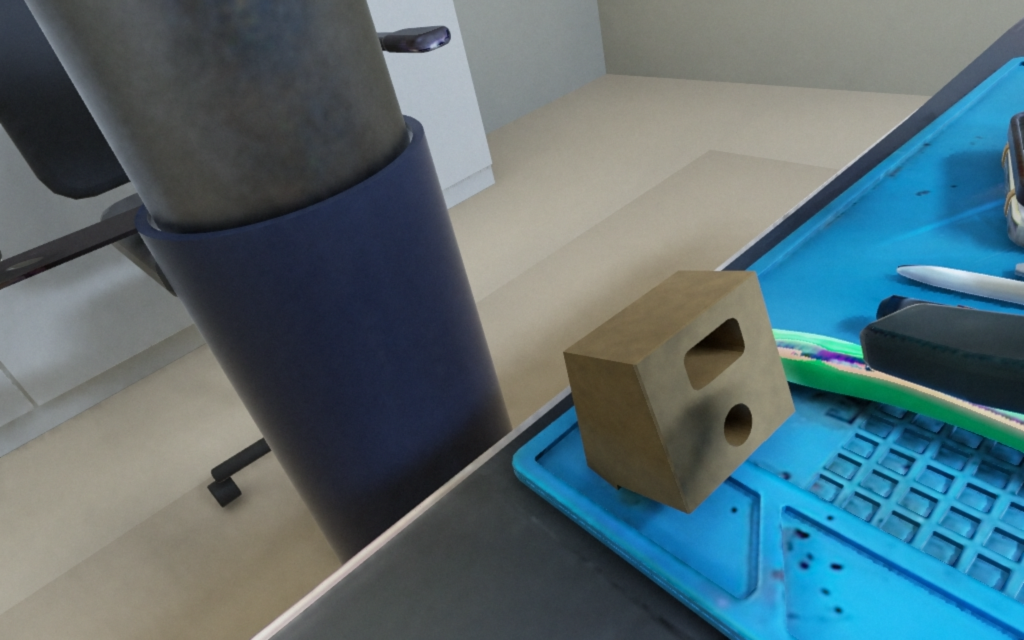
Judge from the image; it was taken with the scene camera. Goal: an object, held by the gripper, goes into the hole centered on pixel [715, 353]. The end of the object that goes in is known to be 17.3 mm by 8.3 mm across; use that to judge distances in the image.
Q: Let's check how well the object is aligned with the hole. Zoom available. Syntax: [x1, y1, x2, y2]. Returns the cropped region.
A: [504, 120, 1024, 640]
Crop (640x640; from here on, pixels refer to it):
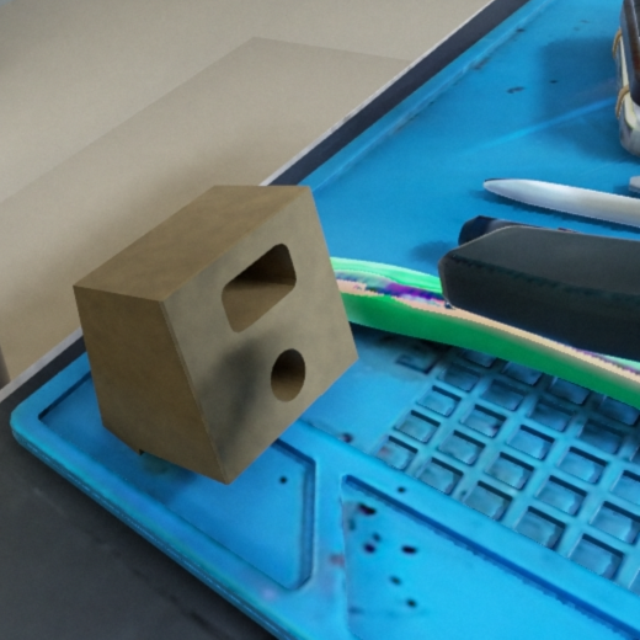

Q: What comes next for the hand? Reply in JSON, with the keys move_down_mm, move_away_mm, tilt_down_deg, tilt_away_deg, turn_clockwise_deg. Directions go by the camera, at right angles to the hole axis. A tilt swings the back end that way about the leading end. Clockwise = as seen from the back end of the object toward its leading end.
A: {"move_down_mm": 6.7, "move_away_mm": -0.6, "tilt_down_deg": -5, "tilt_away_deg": 6, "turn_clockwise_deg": -5}

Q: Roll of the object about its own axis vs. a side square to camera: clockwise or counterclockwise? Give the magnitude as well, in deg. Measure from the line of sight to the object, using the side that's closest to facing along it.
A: counterclockwise, 29.8°

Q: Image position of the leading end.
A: (457, 267)

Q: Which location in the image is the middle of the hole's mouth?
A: (260, 287)

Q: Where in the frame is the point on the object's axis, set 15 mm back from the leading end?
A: (570, 286)

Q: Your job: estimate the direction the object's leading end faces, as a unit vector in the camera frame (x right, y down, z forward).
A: [-0.44, -0.14, 0.89]

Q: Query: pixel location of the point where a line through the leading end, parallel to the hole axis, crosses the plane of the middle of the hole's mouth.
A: (266, 250)
